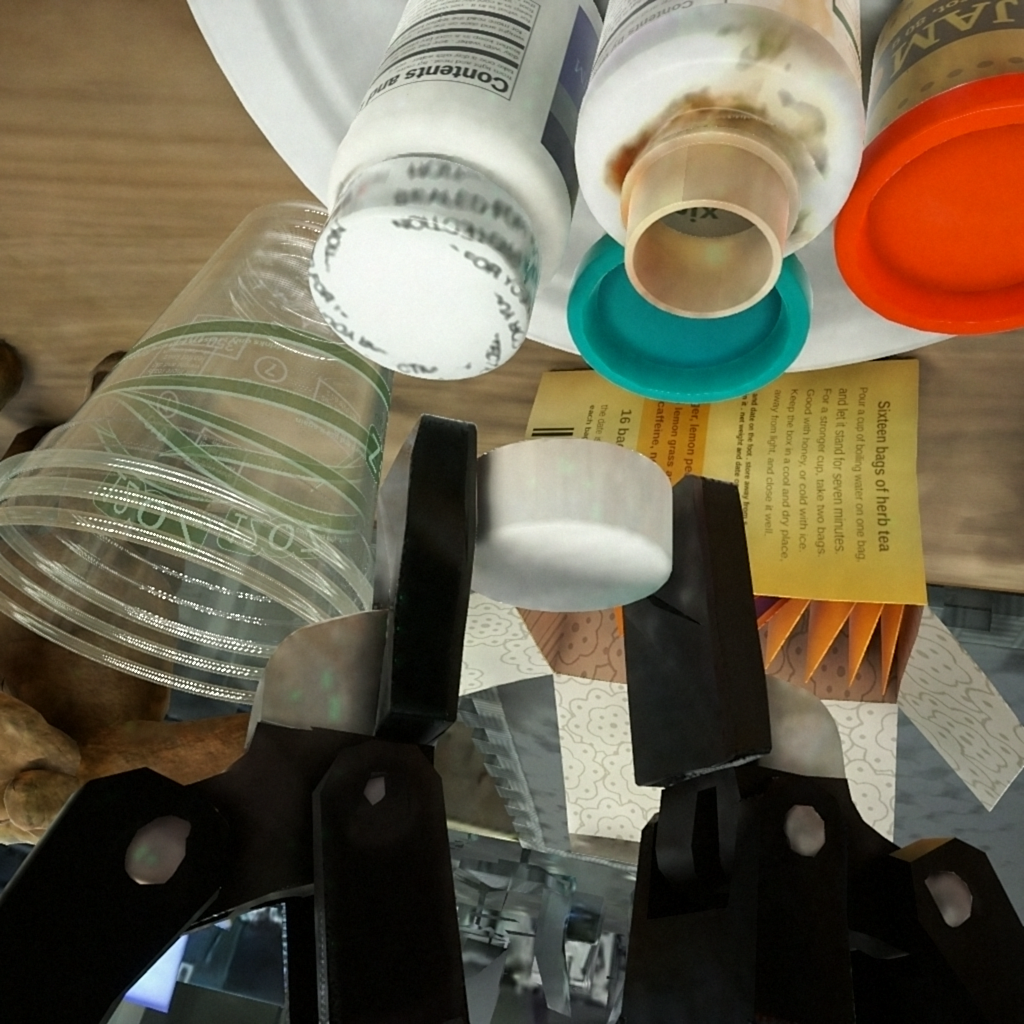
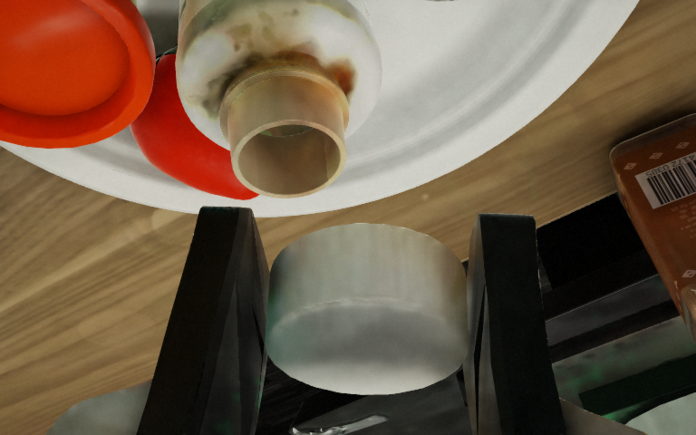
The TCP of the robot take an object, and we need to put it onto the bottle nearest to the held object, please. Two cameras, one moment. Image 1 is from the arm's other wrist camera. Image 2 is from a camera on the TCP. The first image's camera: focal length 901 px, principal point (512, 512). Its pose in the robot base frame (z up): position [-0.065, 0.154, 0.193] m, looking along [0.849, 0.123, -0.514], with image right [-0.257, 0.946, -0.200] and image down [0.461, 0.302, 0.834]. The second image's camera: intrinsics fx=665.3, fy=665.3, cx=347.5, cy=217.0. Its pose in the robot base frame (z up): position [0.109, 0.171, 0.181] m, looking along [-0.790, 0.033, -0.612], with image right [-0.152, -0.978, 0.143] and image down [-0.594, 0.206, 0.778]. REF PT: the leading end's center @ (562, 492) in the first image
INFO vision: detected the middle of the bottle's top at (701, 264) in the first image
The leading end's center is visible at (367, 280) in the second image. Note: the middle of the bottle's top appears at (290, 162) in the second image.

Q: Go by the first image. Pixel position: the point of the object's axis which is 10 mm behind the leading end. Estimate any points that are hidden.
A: (561, 564)

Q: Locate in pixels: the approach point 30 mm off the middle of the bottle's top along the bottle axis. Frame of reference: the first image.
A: (678, 435)

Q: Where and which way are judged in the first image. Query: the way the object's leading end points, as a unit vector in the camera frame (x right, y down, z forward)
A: [0.04, -0.89, 0.46]

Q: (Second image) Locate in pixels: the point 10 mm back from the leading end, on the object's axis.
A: (366, 344)

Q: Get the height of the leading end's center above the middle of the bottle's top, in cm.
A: 3.6

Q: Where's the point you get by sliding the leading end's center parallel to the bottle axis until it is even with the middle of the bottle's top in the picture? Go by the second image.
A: (334, 108)

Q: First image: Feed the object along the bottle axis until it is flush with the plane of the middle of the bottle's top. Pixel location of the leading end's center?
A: (604, 292)

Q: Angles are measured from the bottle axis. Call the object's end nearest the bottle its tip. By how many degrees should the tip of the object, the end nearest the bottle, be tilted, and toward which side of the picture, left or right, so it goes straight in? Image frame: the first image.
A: 9° to the right

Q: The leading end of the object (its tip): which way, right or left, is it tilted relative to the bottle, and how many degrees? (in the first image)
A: Left, 9°

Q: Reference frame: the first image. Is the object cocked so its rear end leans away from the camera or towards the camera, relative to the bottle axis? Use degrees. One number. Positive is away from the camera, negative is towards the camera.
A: 4

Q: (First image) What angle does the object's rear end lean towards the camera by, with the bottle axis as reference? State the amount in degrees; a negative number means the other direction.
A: -4

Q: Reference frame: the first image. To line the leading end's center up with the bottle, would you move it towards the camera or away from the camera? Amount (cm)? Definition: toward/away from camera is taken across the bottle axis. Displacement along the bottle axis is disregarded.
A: 0.8 cm towards

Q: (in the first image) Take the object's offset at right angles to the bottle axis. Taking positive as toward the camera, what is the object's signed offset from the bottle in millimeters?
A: -8 mm
